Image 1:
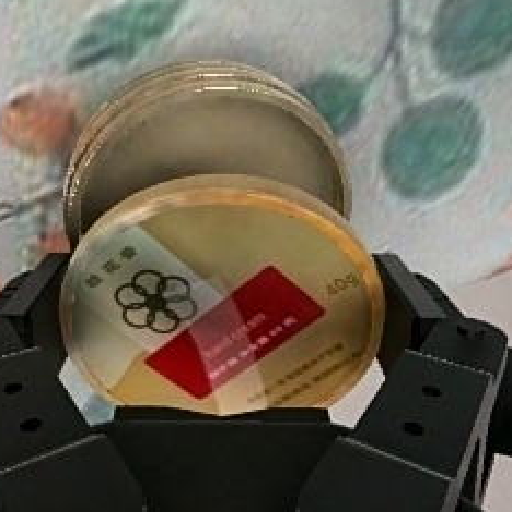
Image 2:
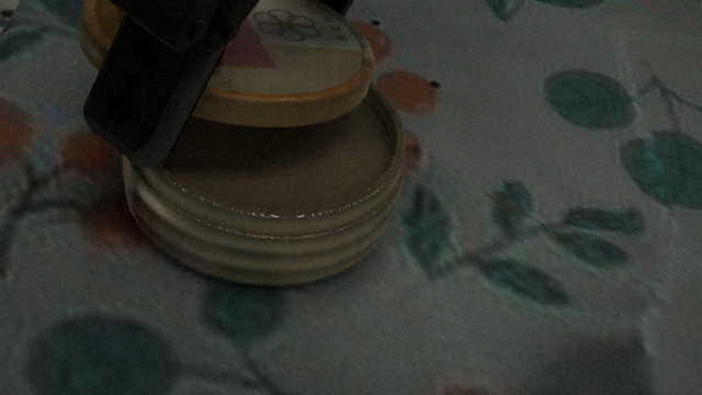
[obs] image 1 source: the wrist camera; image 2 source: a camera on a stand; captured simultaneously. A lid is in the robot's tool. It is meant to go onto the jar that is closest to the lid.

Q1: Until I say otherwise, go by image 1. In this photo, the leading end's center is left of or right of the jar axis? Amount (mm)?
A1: left, 5.2 mm
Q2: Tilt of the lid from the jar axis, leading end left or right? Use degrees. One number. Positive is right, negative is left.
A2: 11
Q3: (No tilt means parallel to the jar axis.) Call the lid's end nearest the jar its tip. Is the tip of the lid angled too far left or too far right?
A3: Too far right
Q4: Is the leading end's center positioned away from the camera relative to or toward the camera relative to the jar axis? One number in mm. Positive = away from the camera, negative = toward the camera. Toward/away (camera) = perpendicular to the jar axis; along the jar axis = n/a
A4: 14.6
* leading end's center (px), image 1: [221, 309]
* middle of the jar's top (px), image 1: [215, 224]
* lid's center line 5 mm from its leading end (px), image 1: [221, 324]
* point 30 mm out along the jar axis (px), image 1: [244, 302]
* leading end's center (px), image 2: [226, 54]
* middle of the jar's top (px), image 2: [269, 121]
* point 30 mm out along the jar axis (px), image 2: [283, 26]
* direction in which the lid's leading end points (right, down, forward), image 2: [-0.22, 0.84, 0.50]
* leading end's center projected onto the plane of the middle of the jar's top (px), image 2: [221, 95]
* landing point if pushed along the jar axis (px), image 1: [211, 275]
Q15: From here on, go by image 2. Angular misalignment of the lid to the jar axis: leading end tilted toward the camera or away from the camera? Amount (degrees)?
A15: toward, 11°
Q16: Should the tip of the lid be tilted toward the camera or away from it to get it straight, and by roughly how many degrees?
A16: Away from the camera, 11°
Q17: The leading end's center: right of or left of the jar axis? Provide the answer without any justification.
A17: left
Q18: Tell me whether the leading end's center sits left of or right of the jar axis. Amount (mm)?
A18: left, 13.3 mm
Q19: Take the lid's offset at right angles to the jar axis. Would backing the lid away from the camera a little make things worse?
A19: Yes
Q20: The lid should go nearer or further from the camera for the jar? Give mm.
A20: Nearer, 8.1 mm.
